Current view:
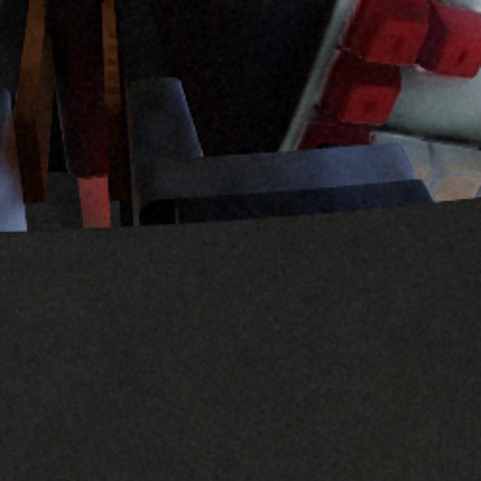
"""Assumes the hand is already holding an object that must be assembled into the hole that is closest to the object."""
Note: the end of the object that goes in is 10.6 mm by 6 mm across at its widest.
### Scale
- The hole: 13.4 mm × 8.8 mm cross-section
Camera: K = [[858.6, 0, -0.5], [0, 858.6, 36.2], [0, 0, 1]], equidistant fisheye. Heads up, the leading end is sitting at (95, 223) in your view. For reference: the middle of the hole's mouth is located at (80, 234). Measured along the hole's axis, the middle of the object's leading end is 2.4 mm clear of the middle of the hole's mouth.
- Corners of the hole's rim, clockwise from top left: (61, 209), (98, 211), (100, 260), (61, 258)
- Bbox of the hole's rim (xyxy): [61, 209, 100, 260]
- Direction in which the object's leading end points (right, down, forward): [0.14, 0.68, 0.72]
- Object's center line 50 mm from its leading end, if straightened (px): (138, 81)
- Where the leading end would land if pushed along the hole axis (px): (94, 228)
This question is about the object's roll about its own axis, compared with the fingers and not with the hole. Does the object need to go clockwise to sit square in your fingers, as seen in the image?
Yes
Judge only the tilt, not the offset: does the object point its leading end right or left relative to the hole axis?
Right
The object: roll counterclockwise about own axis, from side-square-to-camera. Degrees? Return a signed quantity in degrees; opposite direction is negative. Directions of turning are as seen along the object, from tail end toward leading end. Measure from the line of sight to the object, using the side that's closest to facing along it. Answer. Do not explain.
2
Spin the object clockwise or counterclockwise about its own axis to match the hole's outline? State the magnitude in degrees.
Clockwise, 5°
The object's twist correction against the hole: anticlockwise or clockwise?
The twist correction is clockwise.
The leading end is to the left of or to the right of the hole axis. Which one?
Right
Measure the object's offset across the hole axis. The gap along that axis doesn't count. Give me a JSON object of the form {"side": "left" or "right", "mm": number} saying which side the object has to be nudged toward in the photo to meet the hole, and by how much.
{"side": "left", "mm": 2.6}
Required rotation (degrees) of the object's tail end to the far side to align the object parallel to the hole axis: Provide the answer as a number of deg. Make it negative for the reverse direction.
4
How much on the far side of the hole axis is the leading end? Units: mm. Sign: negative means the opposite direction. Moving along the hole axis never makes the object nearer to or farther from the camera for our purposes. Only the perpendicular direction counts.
2.6
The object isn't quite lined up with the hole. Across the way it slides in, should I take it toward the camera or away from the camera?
toward
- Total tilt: 12°
